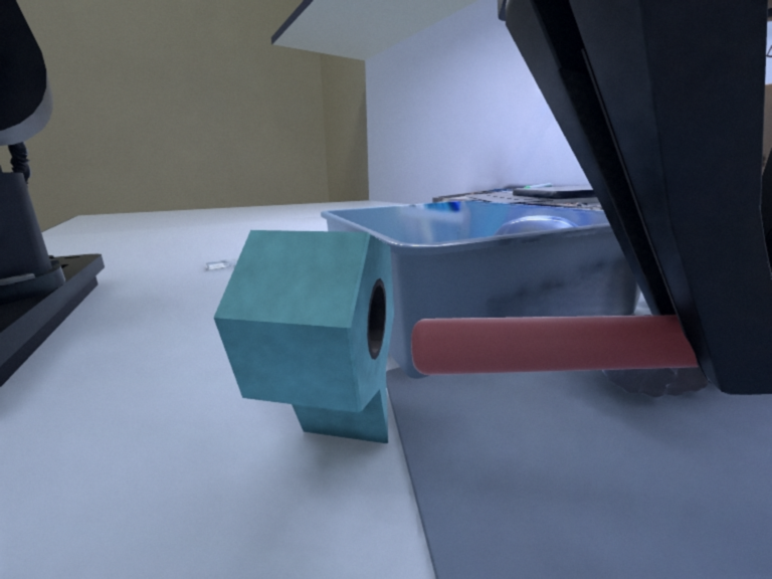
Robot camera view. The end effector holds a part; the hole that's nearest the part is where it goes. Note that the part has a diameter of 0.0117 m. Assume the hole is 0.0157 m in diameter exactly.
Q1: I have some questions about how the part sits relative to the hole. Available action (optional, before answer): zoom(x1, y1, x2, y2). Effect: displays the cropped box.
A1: zoom(320, 230, 560, 470)
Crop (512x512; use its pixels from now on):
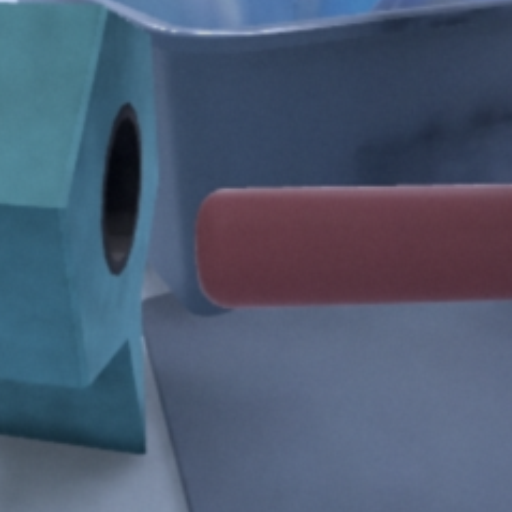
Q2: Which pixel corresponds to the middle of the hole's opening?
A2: [123, 188]
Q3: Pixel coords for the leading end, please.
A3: [198, 248]
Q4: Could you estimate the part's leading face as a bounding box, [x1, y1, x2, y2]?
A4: [191, 195, 205, 303]
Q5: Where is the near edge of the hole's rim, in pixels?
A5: [106, 184]
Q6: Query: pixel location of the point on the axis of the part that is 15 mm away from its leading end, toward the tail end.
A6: [353, 246]
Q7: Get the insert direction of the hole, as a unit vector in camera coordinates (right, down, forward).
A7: [-0.98, -0.05, 0.21]
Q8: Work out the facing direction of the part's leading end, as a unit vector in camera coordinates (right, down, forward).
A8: [-0.98, 0.05, 0.19]
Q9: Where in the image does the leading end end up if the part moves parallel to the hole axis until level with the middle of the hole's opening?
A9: [108, 241]
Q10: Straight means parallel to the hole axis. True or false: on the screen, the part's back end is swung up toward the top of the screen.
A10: True
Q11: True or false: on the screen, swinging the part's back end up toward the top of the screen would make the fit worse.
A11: True
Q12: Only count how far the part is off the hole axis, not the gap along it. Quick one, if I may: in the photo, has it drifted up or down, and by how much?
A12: Down, 5.6 mm
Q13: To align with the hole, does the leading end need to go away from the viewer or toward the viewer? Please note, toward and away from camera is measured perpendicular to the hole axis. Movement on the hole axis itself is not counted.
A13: away
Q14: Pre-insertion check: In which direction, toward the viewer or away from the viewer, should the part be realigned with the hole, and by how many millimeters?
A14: Away from the viewer, 5.2 mm
